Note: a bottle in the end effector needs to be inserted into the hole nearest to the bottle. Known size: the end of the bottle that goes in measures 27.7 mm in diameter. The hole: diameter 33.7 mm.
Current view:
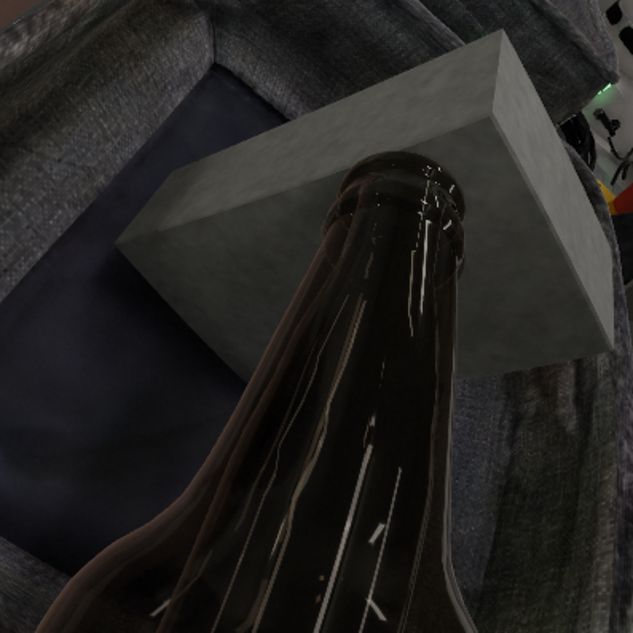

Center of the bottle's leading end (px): (402, 197)
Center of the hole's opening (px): (390, 252)
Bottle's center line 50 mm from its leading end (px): (350, 412)
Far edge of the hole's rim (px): (375, 296)
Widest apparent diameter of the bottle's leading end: 124 px
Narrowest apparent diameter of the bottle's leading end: 93 px
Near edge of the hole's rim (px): (408, 199)
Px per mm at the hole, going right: 4.4
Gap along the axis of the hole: 1.5 mm
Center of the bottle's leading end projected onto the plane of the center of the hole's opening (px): (404, 192)
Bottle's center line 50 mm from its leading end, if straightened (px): (326, 406)
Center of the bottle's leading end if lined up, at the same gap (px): (389, 257)

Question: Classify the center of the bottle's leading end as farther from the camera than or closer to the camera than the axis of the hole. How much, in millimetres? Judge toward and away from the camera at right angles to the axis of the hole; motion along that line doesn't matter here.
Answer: Closer, 18.5 mm

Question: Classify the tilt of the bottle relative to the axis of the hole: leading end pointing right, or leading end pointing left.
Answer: Left

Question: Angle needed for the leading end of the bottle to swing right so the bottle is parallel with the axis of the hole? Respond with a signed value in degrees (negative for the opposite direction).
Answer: +4
